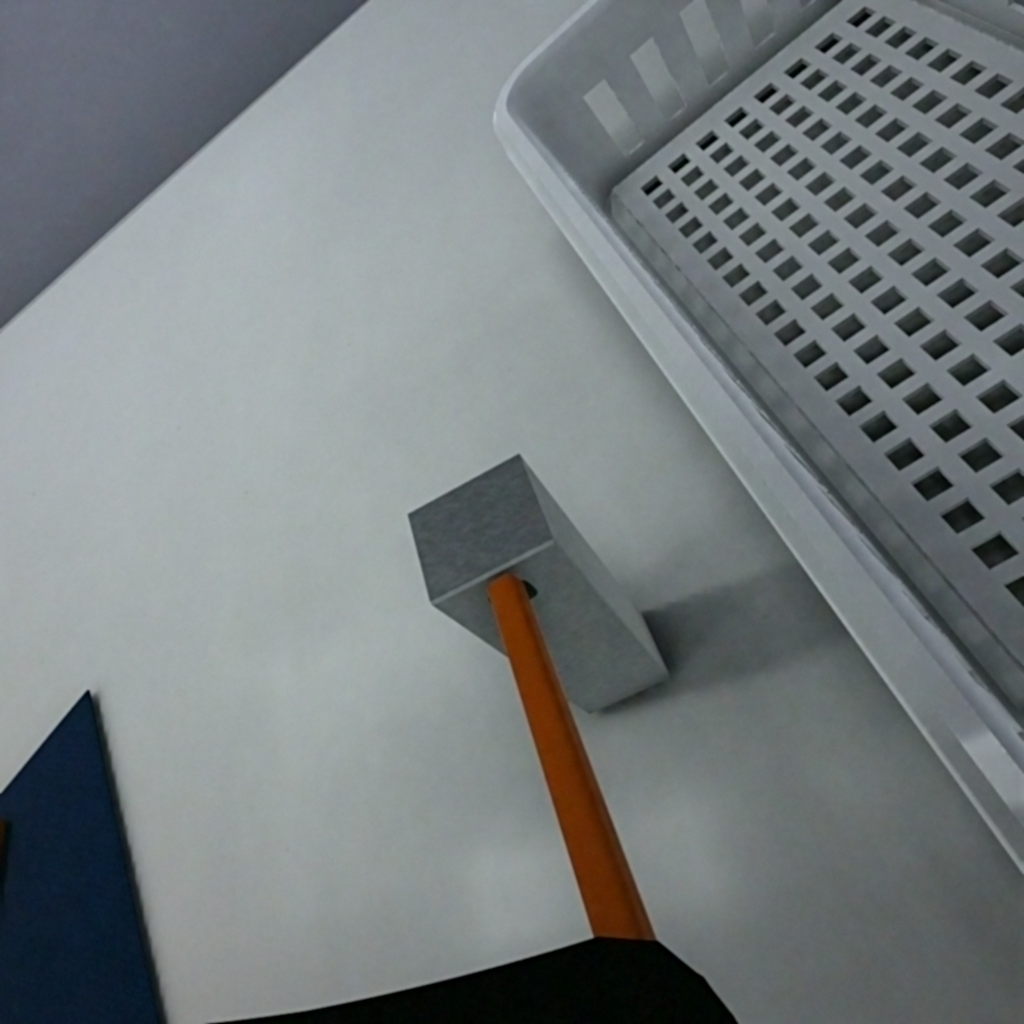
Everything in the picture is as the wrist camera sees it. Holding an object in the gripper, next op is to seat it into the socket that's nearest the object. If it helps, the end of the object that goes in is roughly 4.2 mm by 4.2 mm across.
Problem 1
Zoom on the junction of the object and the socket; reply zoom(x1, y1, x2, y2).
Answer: zoom(360, 450, 740, 830)
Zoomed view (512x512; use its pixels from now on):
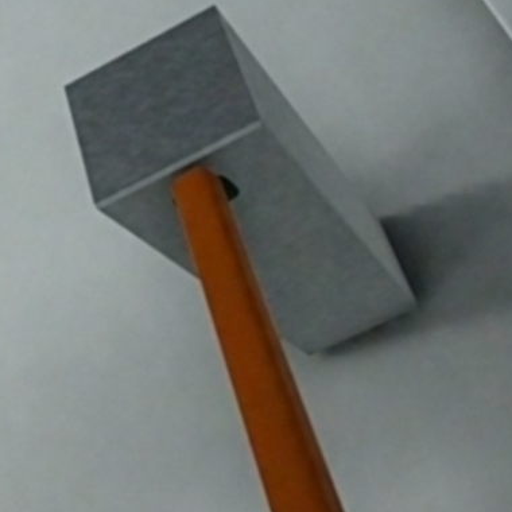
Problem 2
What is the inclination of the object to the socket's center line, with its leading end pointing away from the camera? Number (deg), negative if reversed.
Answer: 1
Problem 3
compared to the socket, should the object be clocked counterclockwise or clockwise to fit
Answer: clockwise
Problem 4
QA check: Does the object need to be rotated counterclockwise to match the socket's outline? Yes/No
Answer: No
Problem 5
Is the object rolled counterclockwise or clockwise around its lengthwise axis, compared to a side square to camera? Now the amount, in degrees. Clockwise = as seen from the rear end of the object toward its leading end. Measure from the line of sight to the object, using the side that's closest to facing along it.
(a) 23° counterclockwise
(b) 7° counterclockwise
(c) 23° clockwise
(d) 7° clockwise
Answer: a
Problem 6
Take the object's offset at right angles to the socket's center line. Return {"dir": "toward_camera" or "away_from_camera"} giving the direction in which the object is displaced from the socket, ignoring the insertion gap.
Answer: {"dir": "toward_camera"}
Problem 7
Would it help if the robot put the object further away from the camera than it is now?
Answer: Yes
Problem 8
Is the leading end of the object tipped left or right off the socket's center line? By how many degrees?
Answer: 0°
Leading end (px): (194, 179)
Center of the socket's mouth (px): (206, 196)
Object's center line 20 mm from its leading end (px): (262, 379)
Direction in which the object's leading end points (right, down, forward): [-0.29, -0.76, 0.59]
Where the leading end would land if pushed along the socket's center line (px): (190, 168)
